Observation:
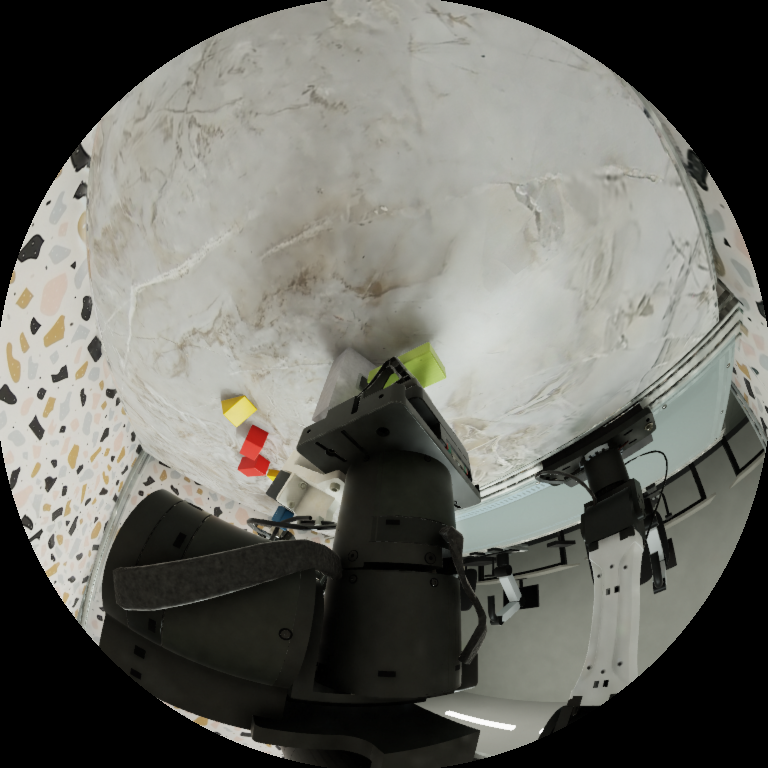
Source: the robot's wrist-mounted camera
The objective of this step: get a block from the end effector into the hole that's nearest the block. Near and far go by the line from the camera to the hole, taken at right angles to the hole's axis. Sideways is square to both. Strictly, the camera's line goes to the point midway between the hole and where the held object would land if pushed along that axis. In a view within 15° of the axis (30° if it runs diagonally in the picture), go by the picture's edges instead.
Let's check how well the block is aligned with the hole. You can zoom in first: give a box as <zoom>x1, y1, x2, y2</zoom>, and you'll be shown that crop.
<zoom>340, 300, 470, 430</zoom>
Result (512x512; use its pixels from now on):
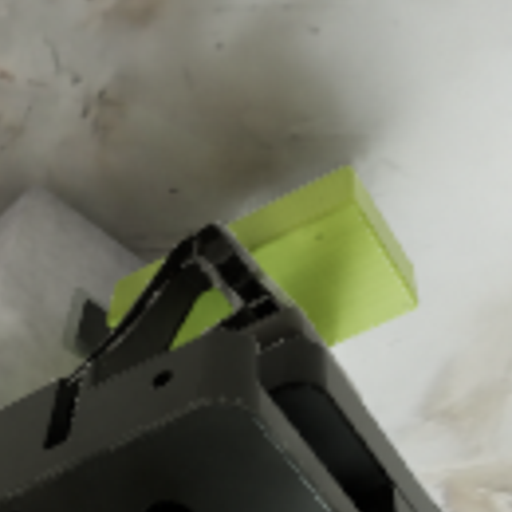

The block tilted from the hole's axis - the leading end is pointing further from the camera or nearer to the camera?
Nearer

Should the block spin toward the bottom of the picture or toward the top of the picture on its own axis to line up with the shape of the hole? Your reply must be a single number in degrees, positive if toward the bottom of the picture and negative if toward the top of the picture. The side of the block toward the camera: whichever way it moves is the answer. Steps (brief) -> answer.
Across its leading end, its midline runs from (108, 300) to (184, 392)
Matched to the hole, that would run from (107, 303) to (184, 389)
So it's rolled about 5° toward the top of the picture
So: 5

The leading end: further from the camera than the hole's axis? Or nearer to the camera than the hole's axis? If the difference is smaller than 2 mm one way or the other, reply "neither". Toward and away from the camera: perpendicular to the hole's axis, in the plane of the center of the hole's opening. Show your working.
Leading end at (147, 347), hole at (132, 358)
Gap along the axis ≈ 4.9 mm
Pushed straight in, it lands at (133, 358)
Its miss has a component of 0.7 px further from the camera
Scale that way ≈ 2.76 px/mm
Offset = 0.7 / 2.76 = 0.3 mm
So: neither

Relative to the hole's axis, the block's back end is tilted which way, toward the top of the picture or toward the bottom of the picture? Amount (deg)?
Down, 10°

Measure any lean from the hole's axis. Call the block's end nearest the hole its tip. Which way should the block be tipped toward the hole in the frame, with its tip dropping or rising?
dropping

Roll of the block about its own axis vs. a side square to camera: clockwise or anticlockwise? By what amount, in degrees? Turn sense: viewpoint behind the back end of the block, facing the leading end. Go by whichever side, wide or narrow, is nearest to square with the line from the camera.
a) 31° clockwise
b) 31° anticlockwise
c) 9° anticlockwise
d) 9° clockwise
b

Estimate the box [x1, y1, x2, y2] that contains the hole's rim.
[73, 296, 186, 419]

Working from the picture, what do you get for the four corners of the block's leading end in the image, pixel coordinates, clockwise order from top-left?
(113, 280), (187, 371), (181, 415), (103, 321)

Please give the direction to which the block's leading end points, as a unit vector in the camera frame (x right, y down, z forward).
[-0.83, 0.39, 0.40]

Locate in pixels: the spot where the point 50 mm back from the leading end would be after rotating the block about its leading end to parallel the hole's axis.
(315, 224)

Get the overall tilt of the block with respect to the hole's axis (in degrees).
15°
